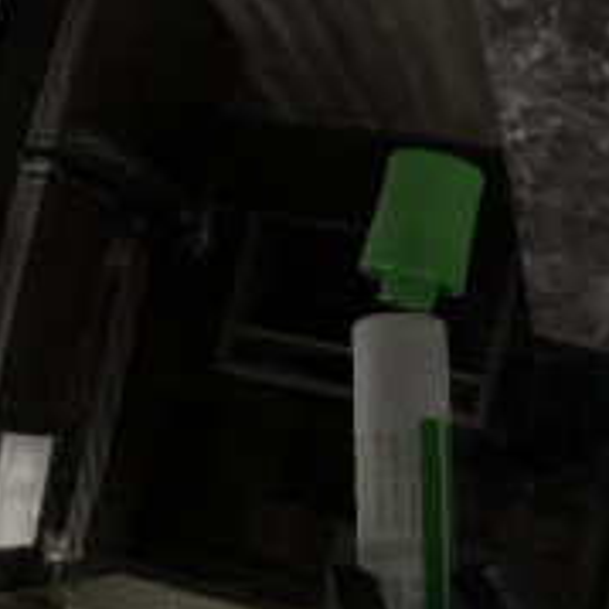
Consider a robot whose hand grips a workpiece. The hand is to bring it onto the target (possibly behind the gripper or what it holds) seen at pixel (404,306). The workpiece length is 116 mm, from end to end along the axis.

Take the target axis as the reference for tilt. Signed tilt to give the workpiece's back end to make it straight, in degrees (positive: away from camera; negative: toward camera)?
+8°
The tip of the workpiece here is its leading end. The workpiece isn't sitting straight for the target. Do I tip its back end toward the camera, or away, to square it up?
Away
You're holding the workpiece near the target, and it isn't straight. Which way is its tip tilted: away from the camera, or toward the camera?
away
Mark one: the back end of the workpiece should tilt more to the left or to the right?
left
